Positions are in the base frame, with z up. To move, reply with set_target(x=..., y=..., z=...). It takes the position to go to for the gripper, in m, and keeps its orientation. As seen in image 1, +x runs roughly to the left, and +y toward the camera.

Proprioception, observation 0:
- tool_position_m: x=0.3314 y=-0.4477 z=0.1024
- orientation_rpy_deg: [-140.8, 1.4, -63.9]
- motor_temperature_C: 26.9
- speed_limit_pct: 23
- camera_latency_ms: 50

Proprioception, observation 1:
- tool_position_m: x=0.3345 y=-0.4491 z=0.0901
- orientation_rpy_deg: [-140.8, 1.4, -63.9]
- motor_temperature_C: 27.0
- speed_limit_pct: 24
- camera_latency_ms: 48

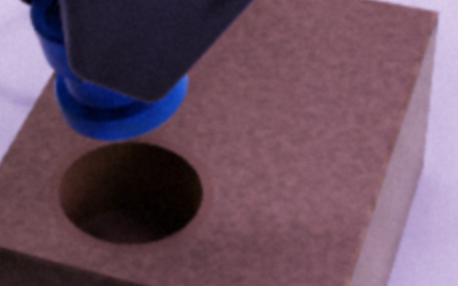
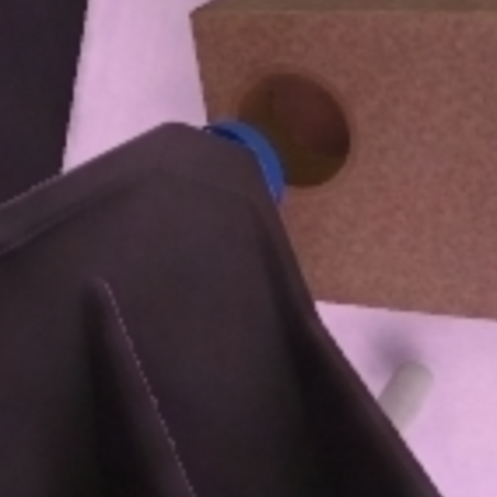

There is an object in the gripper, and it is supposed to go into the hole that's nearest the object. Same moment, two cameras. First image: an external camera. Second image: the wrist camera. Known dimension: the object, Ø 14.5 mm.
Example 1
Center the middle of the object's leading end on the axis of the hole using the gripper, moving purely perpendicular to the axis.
set_target(x=0.3343, y=-0.4496, z=0.0901)

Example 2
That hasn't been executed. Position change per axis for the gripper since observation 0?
x=0.0031 y=-0.0014 z=-0.0123
